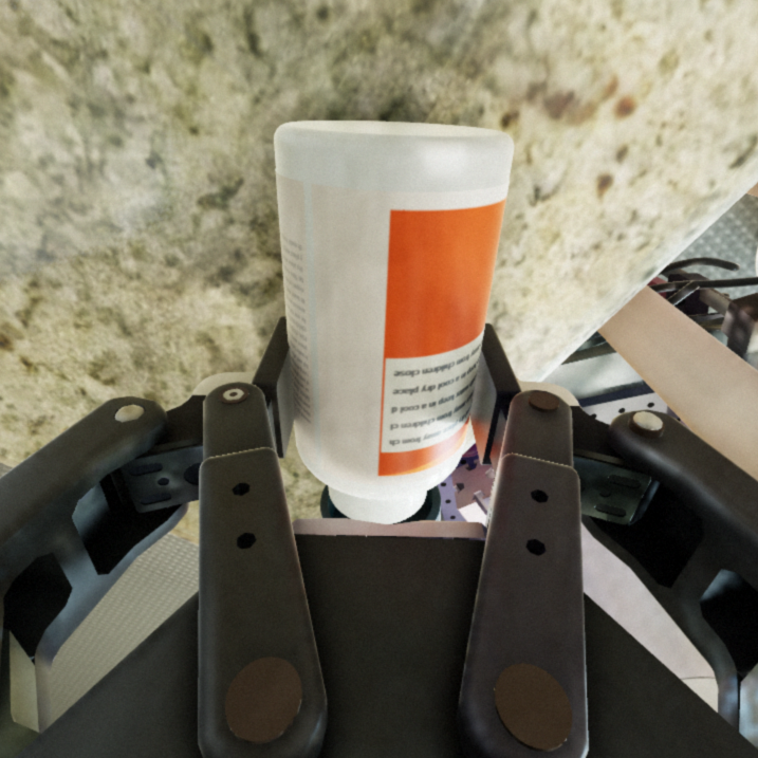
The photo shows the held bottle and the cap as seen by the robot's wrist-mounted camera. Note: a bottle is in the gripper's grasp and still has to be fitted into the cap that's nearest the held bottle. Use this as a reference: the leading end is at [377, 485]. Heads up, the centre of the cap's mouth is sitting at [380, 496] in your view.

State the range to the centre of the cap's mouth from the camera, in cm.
15.8 cm
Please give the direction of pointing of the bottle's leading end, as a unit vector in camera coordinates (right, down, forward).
[-0.04, 0.86, 0.51]
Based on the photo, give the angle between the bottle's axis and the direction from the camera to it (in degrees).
45.0°
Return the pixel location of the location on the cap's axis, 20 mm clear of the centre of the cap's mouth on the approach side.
[376, 450]
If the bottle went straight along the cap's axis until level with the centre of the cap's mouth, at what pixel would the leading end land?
[378, 498]
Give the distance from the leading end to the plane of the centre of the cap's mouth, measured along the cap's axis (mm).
6 mm
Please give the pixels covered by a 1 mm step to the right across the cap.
3.0
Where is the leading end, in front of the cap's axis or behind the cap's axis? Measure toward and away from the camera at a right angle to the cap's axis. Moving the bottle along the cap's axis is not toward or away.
in front
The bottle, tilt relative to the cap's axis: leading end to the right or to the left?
left
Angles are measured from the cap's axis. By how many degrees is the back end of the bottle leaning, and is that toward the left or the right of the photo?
5.1°, toward the right.
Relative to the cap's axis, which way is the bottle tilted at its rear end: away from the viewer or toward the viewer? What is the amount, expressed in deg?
away, 0.1°
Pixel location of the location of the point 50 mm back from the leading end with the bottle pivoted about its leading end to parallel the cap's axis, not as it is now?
[367, 349]
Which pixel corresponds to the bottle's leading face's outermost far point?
[375, 452]
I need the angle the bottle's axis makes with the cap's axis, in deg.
5.1°
